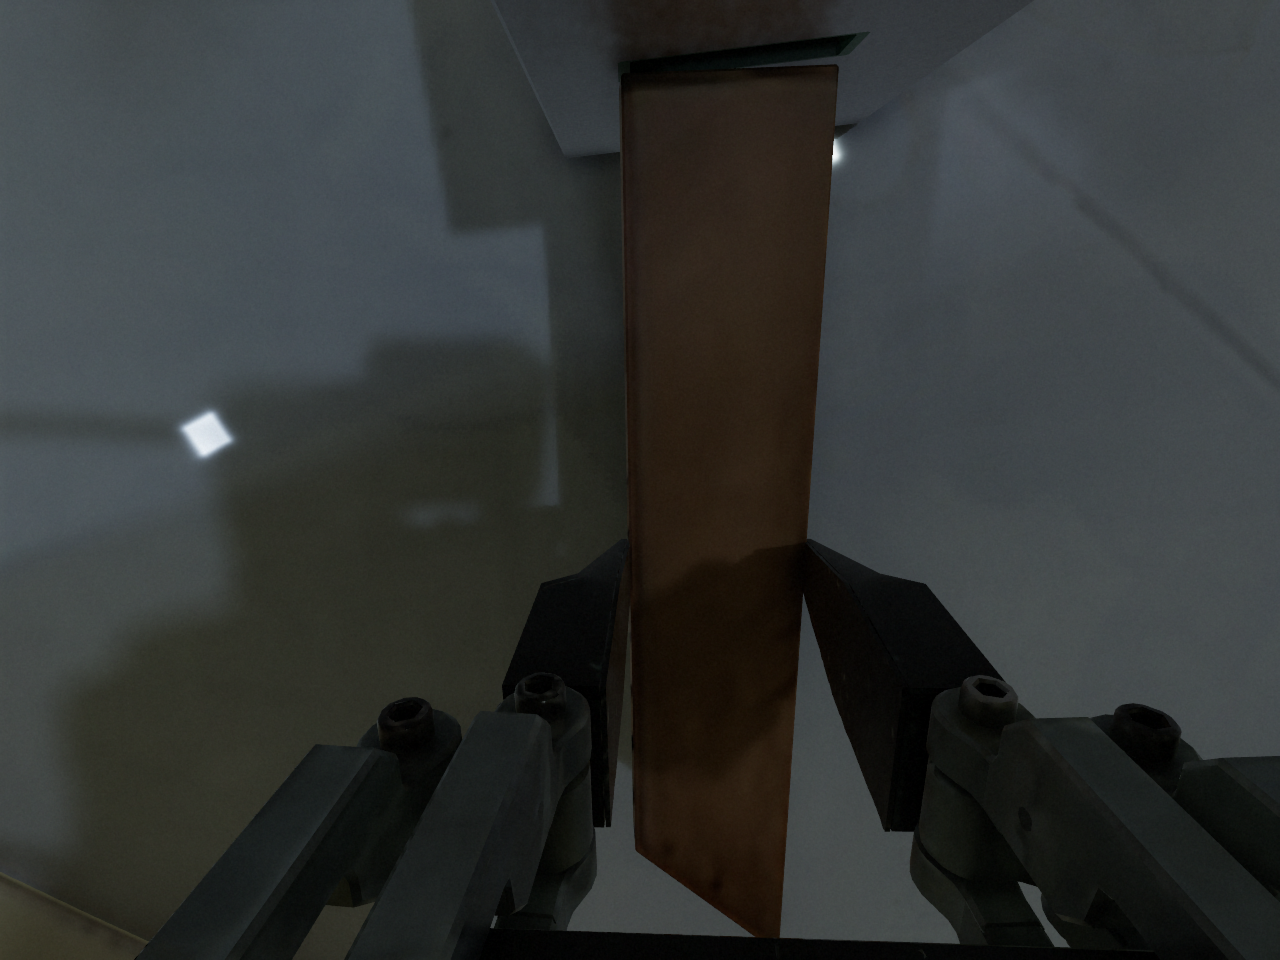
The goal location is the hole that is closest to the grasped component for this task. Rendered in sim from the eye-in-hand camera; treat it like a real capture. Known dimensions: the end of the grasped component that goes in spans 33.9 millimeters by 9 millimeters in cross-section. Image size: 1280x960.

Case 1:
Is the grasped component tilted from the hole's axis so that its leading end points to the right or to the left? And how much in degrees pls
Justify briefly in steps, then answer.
Leading end at (726, 71)
50 mm back along its center line: (719, 384)
If it were straight, that would be at (747, 383)
The difference has a component of 27.7 px to the left
At about 5.59 px/mm, that's 27.7 / 5.59 = 5.0 mm
Its tail end leans asin(5.0 / 50) = 6° that way, so its leading end points to the right
Final answer: 6° right
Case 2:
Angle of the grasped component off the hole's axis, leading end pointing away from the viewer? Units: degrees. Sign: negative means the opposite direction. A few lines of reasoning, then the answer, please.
Leading end at (726, 71)
50 mm back along its center line: (719, 384)
If it were straight, that would be at (747, 383)
The difference has a component of 0.4 px away from the viewer
At about 0.88 px/mm, that's 0.4 / 0.88 = 0.5 mm
Its tail end leans asin(0.5 / 50) = 1° that way, so its leading end points toward the viewer
Final answer: -1
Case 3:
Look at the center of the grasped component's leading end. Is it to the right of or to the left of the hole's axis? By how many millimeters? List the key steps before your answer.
Leading end at (726, 71), hole at (738, 58)
Gap along the axis ≈ 1.7 mm
Pushed straight in, it lands at (725, 59)
Its miss has a component of 13.2 px to the left
Scale that way ≈ 6.45 px/mm
Offset = 13.2 / 6.45 = 2.0 mm
Final answer: 2.0 mm left
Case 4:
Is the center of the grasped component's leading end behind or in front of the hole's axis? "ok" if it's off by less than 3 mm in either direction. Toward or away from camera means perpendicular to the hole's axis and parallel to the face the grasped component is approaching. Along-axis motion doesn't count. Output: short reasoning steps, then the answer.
Leading end at (726, 71), hole at (738, 58)
Gap along the axis ≈ 1.7 mm
Pushed straight in, it lands at (725, 59)
Its miss has a component of 1.0 px toward the viewer
Scale that way ≈ 1.9 px/mm
Offset = 1.0 / 1.9 = 0.5 mm
Final answer: ok
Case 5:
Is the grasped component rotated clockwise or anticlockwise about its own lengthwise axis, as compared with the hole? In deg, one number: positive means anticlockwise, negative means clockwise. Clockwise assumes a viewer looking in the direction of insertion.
-3
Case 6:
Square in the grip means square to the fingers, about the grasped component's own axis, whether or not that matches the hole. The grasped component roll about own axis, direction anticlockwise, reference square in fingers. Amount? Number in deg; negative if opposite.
-6
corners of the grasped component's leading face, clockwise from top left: (621, 63), (839, 63), (821, 79), (619, 79)
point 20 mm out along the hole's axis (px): (747, 193)
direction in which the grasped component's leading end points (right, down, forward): [-0.02, -0.95, -0.30]
